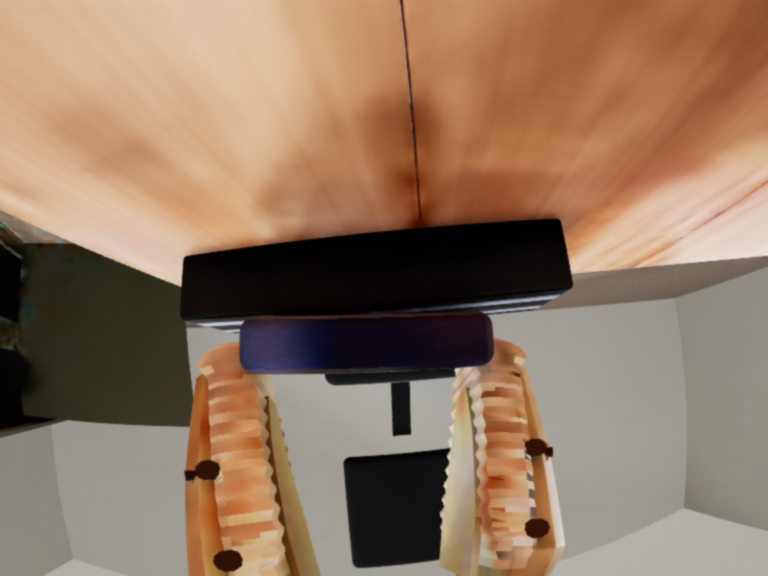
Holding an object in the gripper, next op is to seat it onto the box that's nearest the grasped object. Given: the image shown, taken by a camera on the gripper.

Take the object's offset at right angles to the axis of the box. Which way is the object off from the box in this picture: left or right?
left
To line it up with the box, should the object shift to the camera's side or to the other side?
the other side
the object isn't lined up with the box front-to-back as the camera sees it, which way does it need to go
back, away from the camera
